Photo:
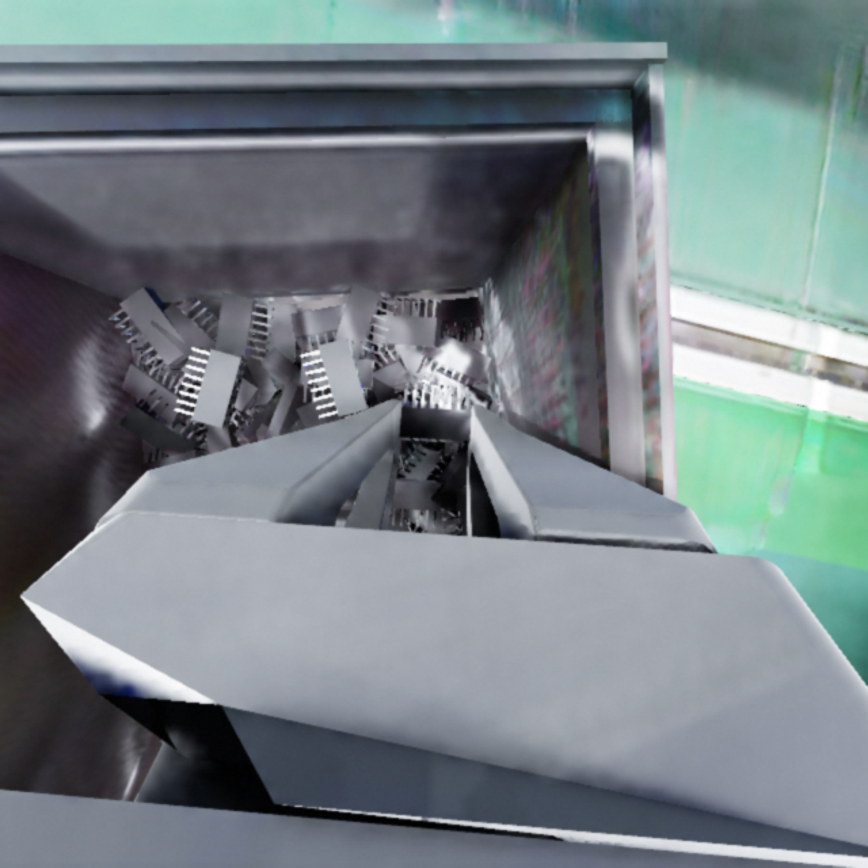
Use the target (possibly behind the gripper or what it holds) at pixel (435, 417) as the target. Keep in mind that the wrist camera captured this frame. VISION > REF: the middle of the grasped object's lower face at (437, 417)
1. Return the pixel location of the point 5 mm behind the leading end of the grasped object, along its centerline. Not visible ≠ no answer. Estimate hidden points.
(434, 413)
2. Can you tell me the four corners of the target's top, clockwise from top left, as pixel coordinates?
(401, 400), (471, 405), (468, 434), (399, 429)
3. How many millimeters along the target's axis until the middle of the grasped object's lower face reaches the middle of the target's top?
Can't tell exactly from nearly end-on: roughly 0 to 10 mm. A side view would help.
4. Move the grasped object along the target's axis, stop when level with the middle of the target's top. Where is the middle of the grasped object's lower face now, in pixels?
(435, 417)
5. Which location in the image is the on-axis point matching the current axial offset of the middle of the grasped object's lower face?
(436, 418)
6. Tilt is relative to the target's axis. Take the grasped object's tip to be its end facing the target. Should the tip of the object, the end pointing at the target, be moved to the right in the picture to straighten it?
No
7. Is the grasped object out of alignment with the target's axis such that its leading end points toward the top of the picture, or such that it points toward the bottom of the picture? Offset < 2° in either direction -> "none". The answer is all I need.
down
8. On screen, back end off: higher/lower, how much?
Higher, 13°
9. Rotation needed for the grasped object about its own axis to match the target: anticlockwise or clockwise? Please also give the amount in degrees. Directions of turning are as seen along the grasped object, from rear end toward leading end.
0°
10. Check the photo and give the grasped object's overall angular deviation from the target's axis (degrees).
18
